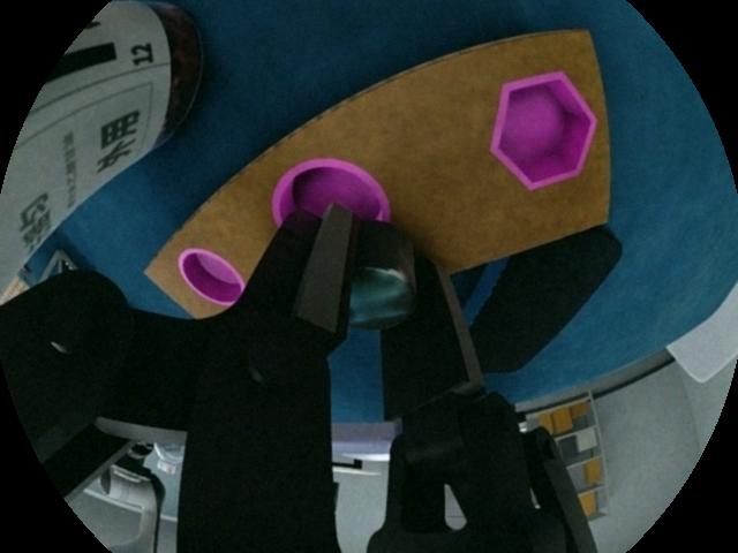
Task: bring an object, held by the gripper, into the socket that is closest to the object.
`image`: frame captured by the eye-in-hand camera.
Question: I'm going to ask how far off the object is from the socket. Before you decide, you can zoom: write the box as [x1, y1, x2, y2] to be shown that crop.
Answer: [260, 80, 520, 340]
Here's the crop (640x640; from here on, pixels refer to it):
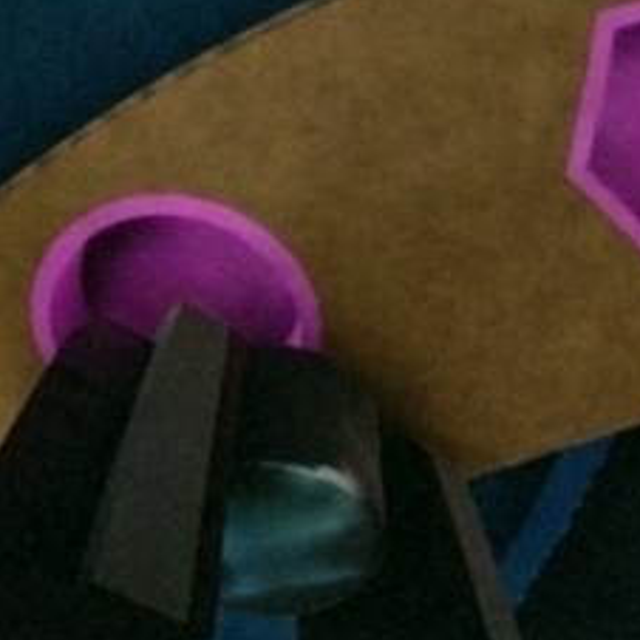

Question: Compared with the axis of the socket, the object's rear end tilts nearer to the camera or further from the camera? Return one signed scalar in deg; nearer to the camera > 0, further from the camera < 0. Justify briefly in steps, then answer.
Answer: If it were straight, the object would be seen about 40° from end-on
It's seen about 40° from end-on
Its rear end leans 40 - 40 = 0°
So: 0

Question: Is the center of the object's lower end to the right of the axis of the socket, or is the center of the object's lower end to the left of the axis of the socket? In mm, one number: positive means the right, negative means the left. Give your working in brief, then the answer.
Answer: Leading end at (276, 428), socket at (171, 334)
Gap along the axis ≈ 2.4 mm
Pushed straight in, it lands at (277, 414)
Its miss has a component of 121.6 px to the right
Scale that way ≈ 9.08 px/mm
Offset = 121.6 / 9.08 = 13.4 mm
So: 13.4

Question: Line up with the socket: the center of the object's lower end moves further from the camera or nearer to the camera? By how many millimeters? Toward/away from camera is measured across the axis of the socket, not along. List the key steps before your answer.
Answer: Leading end at (276, 428), socket at (171, 334)
Gap along the axis ≈ 2.4 mm
Pushed straight in, it lands at (277, 414)
Its miss has a component of 55.5 px further from the camera
Scale that way ≈ 7.29 px/mm
Offset = 55.5 / 7.29 = 7.6 mm
So: 7.6 mm nearer
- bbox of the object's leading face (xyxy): [177, 343, 376, 498]
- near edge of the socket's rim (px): (190, 217)
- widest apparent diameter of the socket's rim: 256 px
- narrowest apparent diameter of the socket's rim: 212 px
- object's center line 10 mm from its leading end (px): (269, 491)
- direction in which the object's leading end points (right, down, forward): [0.07, -0.70, 0.71]
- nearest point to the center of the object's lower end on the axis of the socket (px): (166, 347)
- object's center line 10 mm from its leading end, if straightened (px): (269, 492)
